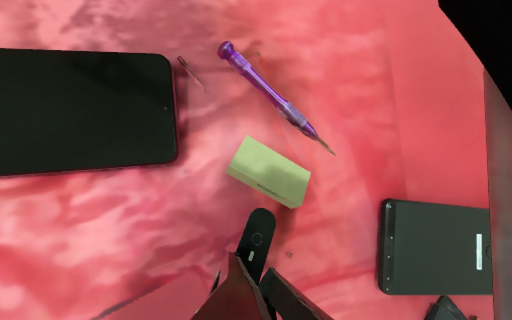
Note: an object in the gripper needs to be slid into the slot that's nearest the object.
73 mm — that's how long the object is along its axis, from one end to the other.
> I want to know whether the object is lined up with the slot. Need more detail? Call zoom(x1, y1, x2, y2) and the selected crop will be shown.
zoom(190, 180, 310, 300)
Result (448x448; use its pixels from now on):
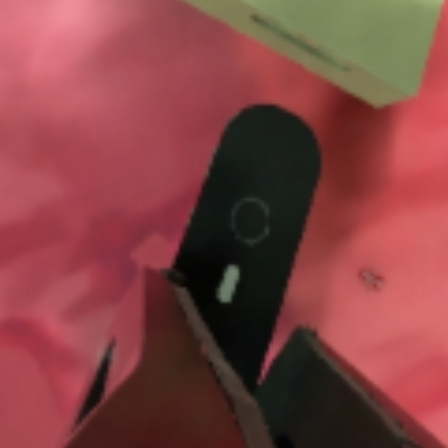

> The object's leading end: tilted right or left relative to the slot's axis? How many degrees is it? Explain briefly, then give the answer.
Leading end at [286, 109]
30 mm back along its center line: [219, 308]
If it were straight, that would be at [211, 304]
The difference has a component of 8.9 px right
At about 7.17 px/mm, that's 8.9 / 7.17 = 1.2 mm
Its rear end leans asin(1.2 / 30) = 2° that way, so its leading end points left
Answer: left, 2 degrees
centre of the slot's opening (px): [300, 44]
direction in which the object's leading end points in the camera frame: [0.34, -0.81, 0.48]
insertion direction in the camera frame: [0.38, -0.78, 0.50]
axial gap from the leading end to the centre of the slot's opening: 9.5 mm
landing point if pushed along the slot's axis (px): [305, 58]
